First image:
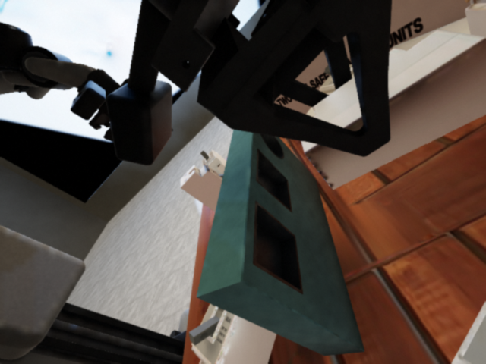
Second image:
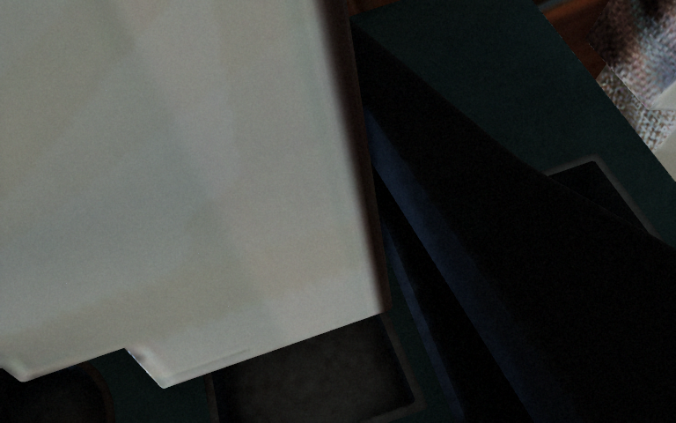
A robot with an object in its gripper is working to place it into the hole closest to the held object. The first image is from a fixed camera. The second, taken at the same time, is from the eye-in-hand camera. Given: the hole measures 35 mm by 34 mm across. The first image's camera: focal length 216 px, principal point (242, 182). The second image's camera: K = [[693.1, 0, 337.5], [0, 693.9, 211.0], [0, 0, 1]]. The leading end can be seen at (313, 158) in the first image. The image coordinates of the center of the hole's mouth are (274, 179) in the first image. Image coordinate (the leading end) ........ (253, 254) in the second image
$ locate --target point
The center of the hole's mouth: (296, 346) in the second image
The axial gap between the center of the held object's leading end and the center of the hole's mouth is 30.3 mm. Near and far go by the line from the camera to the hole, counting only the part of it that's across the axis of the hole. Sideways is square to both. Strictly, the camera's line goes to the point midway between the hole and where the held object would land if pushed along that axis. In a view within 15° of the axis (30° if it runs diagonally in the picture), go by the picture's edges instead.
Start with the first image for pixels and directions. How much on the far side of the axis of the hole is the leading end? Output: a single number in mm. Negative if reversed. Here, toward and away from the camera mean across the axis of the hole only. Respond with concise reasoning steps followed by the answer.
The first image: leading end at (313, 158), hole at (274, 179)
The second image: leading end at (253, 254), hole at (296, 346)
Let g be the gap along the axis, d the offset away from the first image's camera, and s the offset downward in the first image
s ≈ 1.3 mm
In the first image it looks 28.7 mm out along the axis: 0.93 g + 0.36 d = 28.7
In the second image it looks -0.1 mm across the axis (right is positive): -0.74 d + 0.67 s = -0.1
Solving: g = 30.4 mm, d = 1.3 mm
So: +1.3
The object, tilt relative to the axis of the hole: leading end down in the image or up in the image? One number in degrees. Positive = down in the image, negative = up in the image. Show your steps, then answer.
Leading end at (313, 158)
50 mm back along its center line: (397, 109)
If it were straight, that would be at (397, 109)
The difference has a component of 0.4 px down in the image
At about 1.88 px/mm, that's 0.4 / 1.88 = 0.2 mm
Its rear end leans asin(0.2 / 50) = 0° that way
So: 0
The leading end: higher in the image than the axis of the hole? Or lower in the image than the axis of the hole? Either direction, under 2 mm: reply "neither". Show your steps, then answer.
Leading end at (313, 158), hole at (274, 179)
Gap along the axis ≈ 30.3 mm
Pushed straight in, it lands at (275, 181)
Its miss has a component of 1.8 px down in the image
Scale that way ≈ 1.41 px/mm
Offset = 1.8 / 1.41 = 1.3 mm
So: neither
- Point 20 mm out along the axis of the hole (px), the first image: (298, 165)
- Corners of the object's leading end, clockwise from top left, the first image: (296, 128), (322, 160), (332, 191), (302, 155)
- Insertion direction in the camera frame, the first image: [-0.74, 0.48, 0.48]
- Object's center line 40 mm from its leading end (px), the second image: (163, 55)
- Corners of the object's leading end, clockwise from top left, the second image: (135, 203), (325, 142), (393, 314), (164, 392)
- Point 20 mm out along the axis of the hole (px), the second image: (273, 295)
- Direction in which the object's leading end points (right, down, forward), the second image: [0.14, 0.57, 0.81]
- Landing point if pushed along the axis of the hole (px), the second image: (291, 338)
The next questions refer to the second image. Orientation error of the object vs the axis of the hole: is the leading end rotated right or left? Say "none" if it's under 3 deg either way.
none
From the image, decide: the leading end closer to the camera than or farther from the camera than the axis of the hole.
Farther
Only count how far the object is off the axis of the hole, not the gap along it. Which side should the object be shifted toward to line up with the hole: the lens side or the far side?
the lens side
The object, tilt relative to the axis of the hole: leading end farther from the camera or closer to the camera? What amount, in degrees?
0 deg
